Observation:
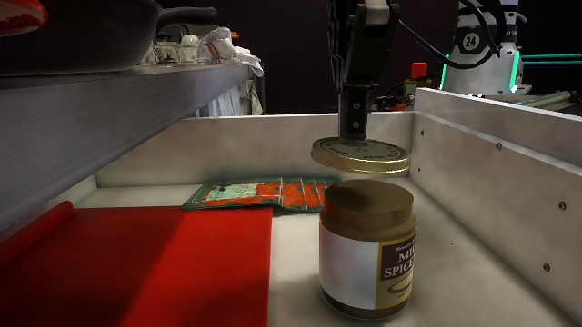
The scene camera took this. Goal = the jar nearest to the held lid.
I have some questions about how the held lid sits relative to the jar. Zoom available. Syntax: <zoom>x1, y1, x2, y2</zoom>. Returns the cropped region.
<zoom>240, 60, 460, 280</zoom>
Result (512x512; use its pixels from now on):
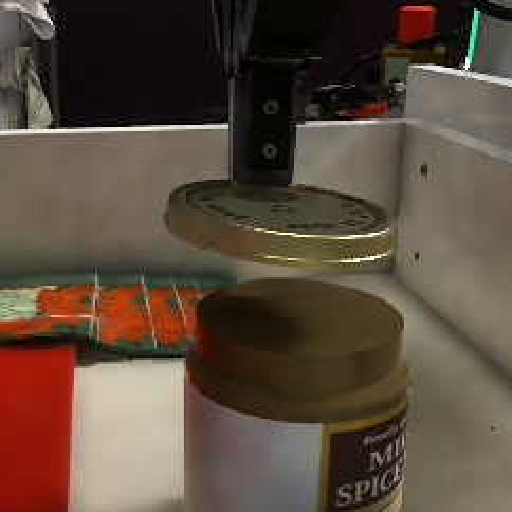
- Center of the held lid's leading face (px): (277, 231)
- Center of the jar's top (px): (297, 313)
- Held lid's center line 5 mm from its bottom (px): (279, 216)
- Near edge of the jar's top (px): (297, 355)
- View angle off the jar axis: 68°
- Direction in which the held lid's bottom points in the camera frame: [-0.07, 0.95, 0.29]
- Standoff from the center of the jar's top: 2.74 cm
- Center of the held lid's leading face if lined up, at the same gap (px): (300, 232)
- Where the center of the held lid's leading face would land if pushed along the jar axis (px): (274, 311)
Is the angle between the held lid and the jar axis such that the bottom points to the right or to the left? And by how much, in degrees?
5° left
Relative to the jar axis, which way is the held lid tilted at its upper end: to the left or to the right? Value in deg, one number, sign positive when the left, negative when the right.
-5
